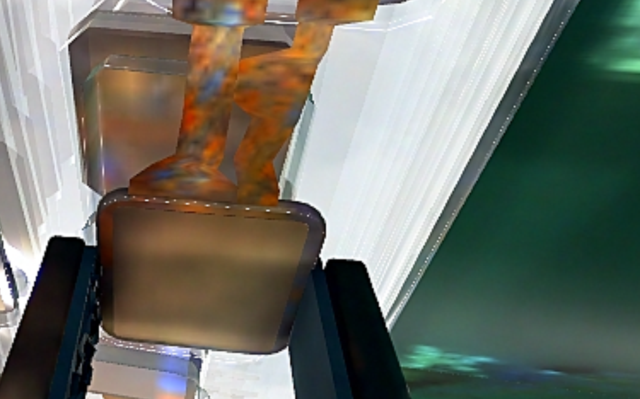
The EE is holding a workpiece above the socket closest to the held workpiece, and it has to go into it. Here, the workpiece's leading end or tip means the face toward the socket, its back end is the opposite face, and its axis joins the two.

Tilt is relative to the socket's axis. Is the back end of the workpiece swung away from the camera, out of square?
No
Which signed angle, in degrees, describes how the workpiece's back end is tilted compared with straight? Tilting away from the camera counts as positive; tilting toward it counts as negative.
-5°
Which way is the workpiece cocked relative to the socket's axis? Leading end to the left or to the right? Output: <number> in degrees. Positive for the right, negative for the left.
-3
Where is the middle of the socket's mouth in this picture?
(182, 248)
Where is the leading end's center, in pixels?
(200, 273)
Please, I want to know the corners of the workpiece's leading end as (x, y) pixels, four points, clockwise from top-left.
(96, 182), (332, 201), (285, 347), (100, 328)
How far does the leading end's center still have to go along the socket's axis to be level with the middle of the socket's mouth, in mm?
5 mm
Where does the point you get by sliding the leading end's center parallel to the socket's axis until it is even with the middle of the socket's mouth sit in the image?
(203, 249)
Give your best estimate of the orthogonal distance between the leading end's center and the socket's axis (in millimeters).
4 mm
